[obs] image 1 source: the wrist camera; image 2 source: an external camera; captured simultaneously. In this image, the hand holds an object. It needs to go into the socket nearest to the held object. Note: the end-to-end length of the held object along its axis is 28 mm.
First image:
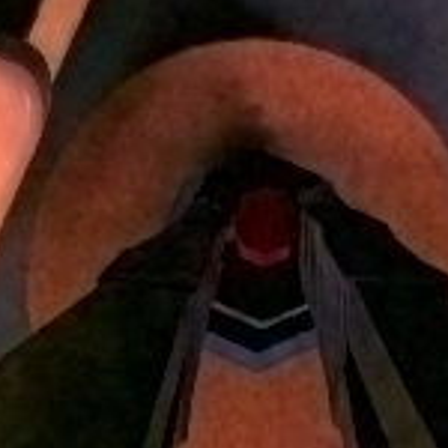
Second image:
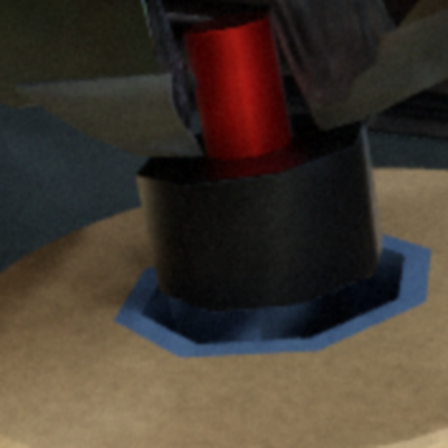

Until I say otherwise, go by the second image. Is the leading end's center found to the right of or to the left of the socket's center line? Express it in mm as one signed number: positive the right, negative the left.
0
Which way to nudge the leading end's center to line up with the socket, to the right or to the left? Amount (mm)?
0 mm
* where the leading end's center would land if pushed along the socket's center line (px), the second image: (274, 278)
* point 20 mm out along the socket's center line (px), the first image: (262, 246)
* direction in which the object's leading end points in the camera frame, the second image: [0.21, 0.95, 0.23]
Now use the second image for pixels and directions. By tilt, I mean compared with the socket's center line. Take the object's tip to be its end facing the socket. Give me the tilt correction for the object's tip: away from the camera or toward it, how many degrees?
Away from the camera, 2.4°
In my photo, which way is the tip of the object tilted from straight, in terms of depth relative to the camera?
Toward the camera
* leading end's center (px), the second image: (272, 268)
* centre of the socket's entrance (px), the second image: (273, 284)
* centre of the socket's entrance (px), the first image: (258, 256)
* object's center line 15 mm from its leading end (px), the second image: (248, 140)
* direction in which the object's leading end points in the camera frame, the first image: [-0.03, 0.39, 0.92]
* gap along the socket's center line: 1 mm
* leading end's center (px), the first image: (261, 246)
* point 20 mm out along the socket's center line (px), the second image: (244, 113)
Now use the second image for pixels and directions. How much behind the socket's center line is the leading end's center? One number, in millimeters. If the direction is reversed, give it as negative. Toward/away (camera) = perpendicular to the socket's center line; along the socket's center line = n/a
+2
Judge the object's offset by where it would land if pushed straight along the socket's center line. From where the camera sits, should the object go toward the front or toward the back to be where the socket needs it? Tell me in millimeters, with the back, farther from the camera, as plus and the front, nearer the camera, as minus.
-2 mm
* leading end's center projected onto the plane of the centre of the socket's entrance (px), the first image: (261, 247)
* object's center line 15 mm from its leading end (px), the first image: (264, 233)
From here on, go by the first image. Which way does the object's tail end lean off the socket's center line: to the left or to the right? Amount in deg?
0.6° left
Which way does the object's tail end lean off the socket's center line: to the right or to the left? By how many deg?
0.6° left
